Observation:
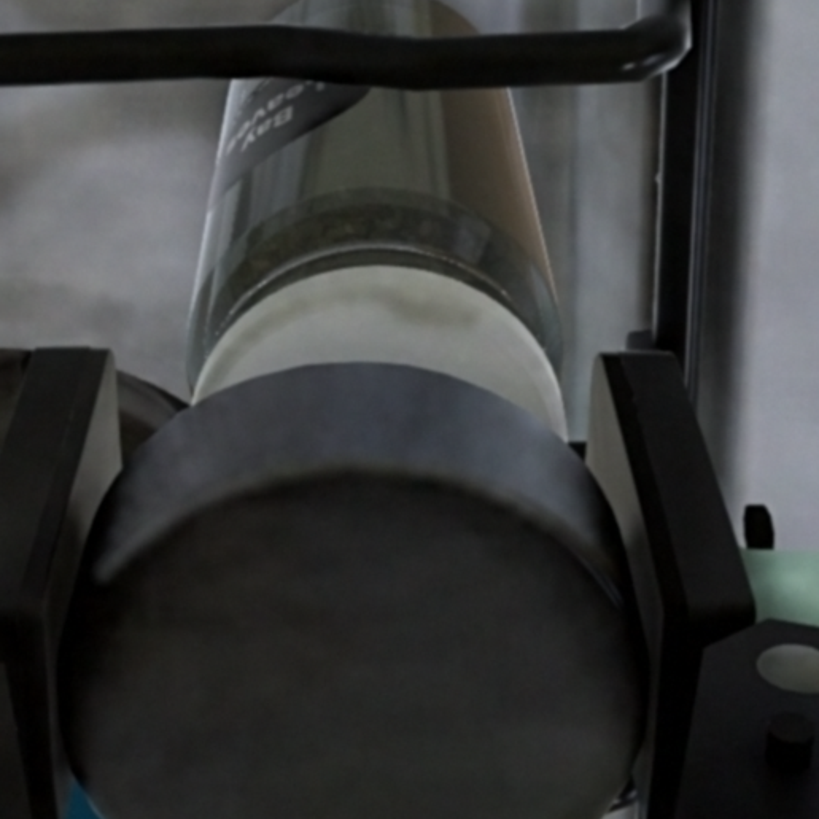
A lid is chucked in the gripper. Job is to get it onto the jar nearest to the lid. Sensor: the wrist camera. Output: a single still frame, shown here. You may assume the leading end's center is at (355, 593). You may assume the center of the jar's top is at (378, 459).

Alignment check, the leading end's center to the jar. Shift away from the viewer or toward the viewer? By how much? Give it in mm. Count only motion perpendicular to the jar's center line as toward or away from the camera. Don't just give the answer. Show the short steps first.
Leading end at (355, 593), jar at (378, 459)
Gap along the axis ≈ 37.0 mm
Pushed straight on, it lands at (353, 357)
Its miss has a component of 102.8 px toward the viewer
Scale that way ≈ 8.44 px/mm
Offset = 102.8 / 8.44 = 12.2 mm
So: 12.2 mm away

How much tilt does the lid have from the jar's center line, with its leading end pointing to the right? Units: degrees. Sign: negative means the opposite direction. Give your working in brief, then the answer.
Leading end at (355, 593)
10 mm back along its center line: (354, 677)
If it were straight, that would be at (356, 678)
The difference has a component of 2.3 px to the left
At about 13.4 px/mm, that's 2.3 / 13.4 = 0.2 mm
Its back end leans asin(0.2 / 10) = 1° that way, so its leading end points to the right
So: 1

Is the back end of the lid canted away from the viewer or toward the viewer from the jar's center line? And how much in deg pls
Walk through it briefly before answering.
Leading end at (355, 593)
10 mm back along its center line: (354, 677)
If it were straight, that would be at (356, 678)
The difference has a component of 1.0 px toward the viewer
At about 10.57 px/mm, that's 1.0 / 10.57 = 0.1 mm
Its back end leans asin(0.1 / 10) = 1° that way, so its leading end points away from the viewer
So: 1° toward
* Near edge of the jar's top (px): (374, 290)
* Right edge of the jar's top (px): (569, 453)
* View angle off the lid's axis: 38°
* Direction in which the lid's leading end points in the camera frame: [-0.02, -0.40, 0.91]
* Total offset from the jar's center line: 12.4 mm
